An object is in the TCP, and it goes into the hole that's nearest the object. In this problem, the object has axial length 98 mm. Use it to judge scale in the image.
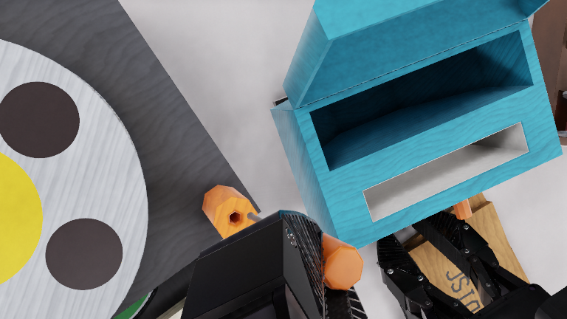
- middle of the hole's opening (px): x=235, y=218
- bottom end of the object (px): x=249, y=215
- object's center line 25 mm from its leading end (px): x=267, y=225
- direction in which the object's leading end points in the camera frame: [-0.36, -0.08, 0.93]
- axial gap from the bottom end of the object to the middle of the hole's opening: 24 mm
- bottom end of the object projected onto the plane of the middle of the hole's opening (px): x=239, y=206
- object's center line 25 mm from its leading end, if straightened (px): x=261, y=226
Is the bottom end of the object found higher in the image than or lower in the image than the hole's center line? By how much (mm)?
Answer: 6 mm higher
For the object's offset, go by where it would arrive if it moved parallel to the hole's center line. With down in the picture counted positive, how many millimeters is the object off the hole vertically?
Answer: -6 mm
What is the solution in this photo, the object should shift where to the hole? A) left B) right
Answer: A
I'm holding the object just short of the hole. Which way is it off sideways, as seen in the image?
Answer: Right.
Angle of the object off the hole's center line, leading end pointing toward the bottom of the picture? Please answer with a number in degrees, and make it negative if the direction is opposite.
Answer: 1
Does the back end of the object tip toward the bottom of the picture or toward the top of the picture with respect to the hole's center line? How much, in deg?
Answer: 1° up
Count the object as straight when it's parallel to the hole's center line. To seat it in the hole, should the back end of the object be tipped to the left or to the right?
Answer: left
